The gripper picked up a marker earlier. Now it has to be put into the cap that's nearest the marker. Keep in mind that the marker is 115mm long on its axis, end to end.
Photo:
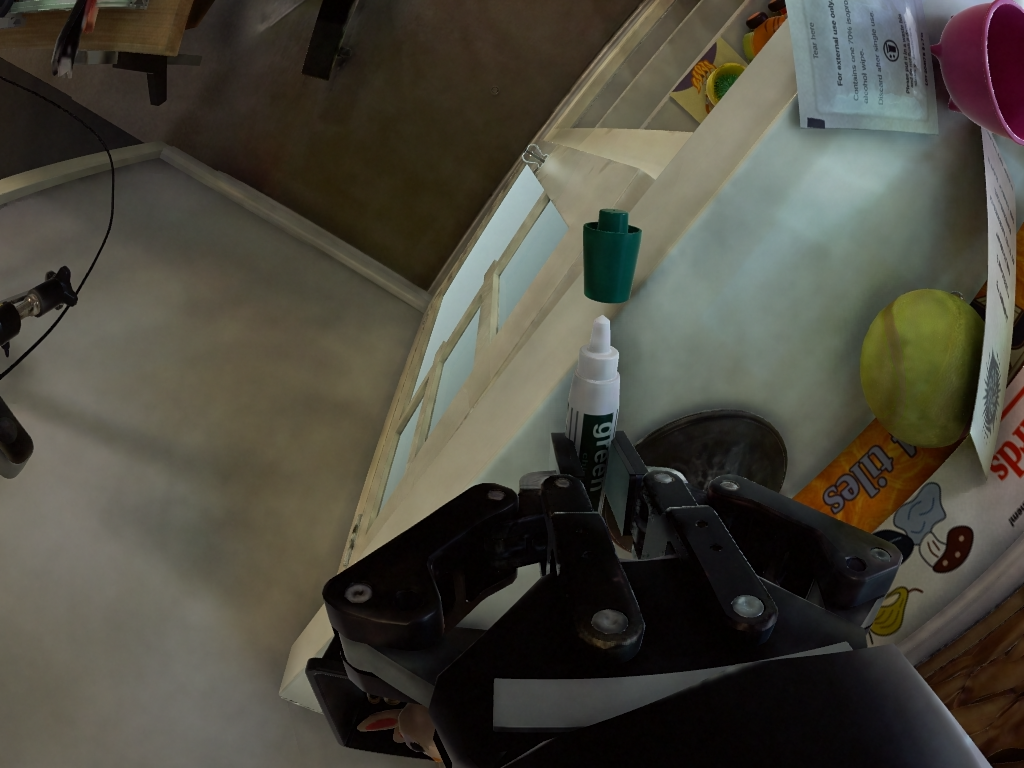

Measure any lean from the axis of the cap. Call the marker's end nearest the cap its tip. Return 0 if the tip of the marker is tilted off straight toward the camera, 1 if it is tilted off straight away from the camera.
1
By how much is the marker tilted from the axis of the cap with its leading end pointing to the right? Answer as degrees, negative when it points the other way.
-0.6
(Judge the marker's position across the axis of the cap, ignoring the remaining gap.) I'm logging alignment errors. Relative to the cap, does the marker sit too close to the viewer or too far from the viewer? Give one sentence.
It sits too close to the viewer.
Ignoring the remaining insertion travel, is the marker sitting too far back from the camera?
No.
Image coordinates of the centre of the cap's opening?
(606, 295)
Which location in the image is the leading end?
(602, 314)
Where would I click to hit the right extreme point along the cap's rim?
(626, 298)
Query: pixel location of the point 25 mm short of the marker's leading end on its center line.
(595, 386)
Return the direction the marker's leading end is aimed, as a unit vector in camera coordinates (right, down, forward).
[0.02, -0.89, -0.46]
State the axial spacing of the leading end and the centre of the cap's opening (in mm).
3
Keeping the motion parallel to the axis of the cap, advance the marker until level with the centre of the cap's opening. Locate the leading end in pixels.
(603, 305)
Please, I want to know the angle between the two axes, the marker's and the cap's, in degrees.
3.0
